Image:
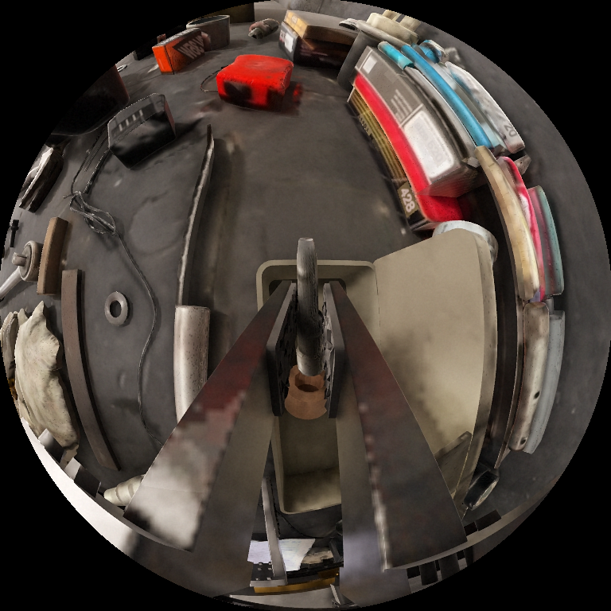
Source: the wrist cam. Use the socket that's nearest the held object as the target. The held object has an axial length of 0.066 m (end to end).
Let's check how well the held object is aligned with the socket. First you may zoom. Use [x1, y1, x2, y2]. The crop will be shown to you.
[240, 260, 410, 430]
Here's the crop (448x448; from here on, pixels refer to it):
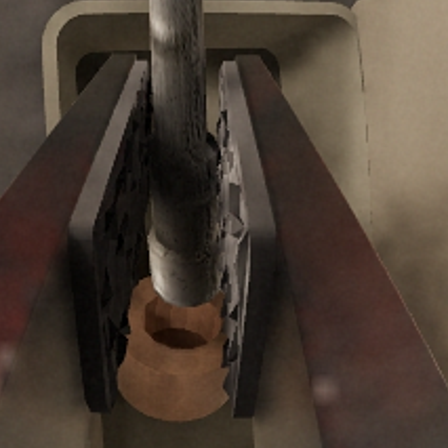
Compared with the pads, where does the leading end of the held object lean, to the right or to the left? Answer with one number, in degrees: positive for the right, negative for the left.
2
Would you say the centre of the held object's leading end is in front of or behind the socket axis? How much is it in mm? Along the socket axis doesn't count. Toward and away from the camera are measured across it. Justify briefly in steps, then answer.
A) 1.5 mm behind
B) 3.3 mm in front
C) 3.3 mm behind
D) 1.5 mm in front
Leading end at (186, 281), socket at (181, 319)
Gap along the axis ≈ 16.0 mm
Pushed straight in, it lands at (180, 331)
Its miss has a component of 11.6 px toward the viewer
Scale that way ≈ 3.52 px/mm
Offset = 11.6 / 3.52 = 3.3 mm
=> B
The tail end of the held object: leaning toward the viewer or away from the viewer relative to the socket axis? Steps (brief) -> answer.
If it were straight, the held object would be seen about 43° from end-on
It's seen about 37° from end-on
Its tail end leans 43 - 37 = 6° toward the viewer, so its leading end points away from the viewer
=> Toward
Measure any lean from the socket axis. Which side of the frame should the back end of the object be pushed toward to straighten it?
Right
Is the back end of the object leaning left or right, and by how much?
Left, 5°
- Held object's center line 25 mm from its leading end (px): (183, 190)
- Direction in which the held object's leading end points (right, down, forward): [0.04, 0.80, 0.60]
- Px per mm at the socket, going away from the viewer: 3.5
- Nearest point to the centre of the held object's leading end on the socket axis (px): (187, 269)
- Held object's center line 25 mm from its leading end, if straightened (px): (198, 180)
